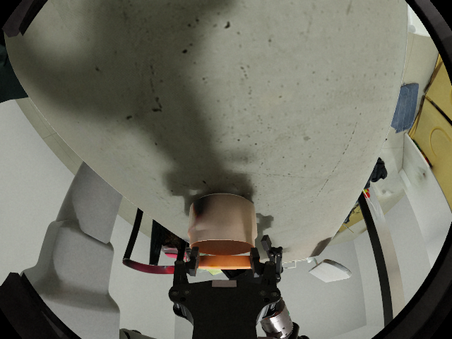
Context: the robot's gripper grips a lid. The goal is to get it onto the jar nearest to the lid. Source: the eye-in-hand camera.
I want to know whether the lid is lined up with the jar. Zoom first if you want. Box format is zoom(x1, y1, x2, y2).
zoom(150, 190, 290, 330)
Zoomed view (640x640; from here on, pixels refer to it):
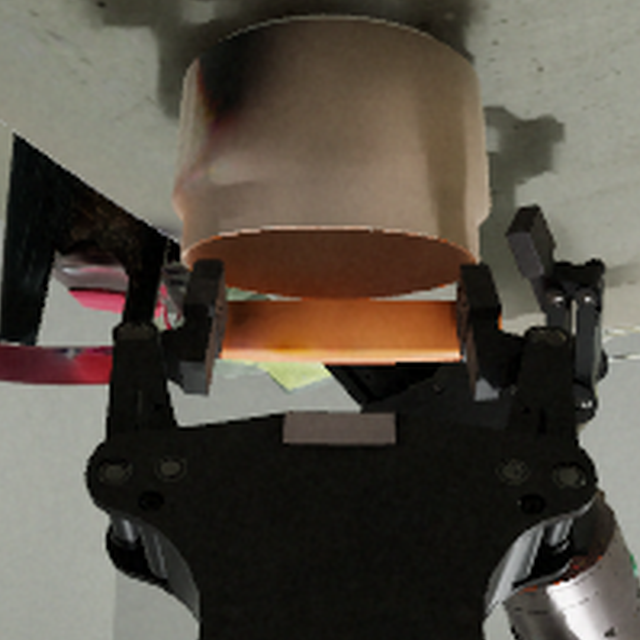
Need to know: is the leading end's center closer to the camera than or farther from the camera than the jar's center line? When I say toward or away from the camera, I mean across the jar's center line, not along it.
farther
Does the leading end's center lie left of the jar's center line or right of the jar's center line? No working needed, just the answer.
right
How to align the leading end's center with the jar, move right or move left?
left
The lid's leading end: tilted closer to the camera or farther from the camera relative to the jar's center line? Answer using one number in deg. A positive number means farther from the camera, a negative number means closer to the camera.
-7
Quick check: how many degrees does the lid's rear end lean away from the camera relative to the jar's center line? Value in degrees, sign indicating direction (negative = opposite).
7
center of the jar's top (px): (329, 269)
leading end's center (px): (344, 313)
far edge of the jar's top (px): (330, 300)
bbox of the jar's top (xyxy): [180, 225, 479, 300]
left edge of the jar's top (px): (181, 263)
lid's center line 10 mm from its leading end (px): (344, 346)
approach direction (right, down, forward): [0.00, -0.77, 0.63]
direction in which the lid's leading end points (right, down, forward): [0.00, -0.84, 0.54]
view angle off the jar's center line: 76 deg
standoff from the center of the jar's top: 10 mm
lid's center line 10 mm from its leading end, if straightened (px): (344, 346)
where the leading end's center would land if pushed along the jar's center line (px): (344, 280)
